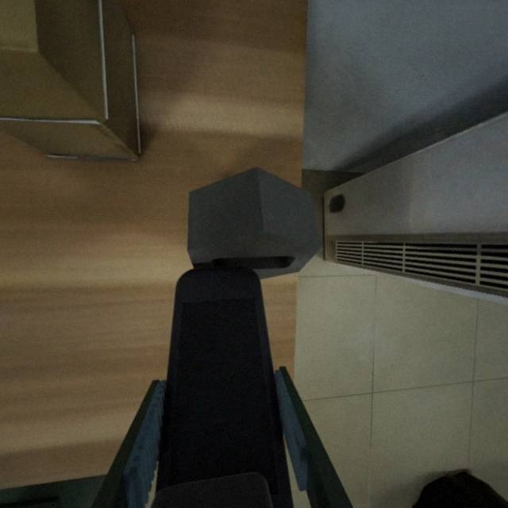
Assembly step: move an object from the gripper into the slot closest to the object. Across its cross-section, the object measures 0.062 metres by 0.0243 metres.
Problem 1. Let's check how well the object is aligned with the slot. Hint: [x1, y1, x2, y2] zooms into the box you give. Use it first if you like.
[10, 198, 320, 508]
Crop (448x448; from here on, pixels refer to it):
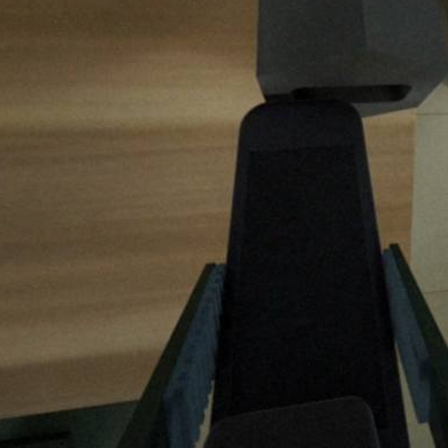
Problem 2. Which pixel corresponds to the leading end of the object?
[302, 107]
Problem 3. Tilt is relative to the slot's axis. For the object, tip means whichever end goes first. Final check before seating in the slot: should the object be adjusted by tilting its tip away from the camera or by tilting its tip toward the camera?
It should be adjusted by tilting its tip 13° toward the camera.
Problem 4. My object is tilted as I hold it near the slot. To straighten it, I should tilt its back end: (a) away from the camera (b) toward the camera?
a
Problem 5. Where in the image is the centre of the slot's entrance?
[351, 95]
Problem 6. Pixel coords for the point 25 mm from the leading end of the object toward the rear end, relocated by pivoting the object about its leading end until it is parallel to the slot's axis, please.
[303, 152]
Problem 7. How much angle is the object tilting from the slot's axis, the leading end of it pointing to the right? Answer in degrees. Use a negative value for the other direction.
-1
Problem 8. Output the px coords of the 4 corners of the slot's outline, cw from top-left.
[289, 87], [416, 83], [402, 101], [292, 105]
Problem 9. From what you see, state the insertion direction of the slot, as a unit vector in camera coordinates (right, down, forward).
[-0.08, -0.92, 0.38]
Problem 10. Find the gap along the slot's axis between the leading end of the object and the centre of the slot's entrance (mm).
5.3
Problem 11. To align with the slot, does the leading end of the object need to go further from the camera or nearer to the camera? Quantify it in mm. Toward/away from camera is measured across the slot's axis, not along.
0.4 mm further
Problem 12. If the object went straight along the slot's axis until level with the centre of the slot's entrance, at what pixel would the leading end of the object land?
[302, 98]
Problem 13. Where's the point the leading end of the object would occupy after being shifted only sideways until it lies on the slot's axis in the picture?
[352, 104]
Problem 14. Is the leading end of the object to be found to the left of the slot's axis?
yes
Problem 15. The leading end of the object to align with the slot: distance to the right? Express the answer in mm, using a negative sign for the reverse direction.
+27.5
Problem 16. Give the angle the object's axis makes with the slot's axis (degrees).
13
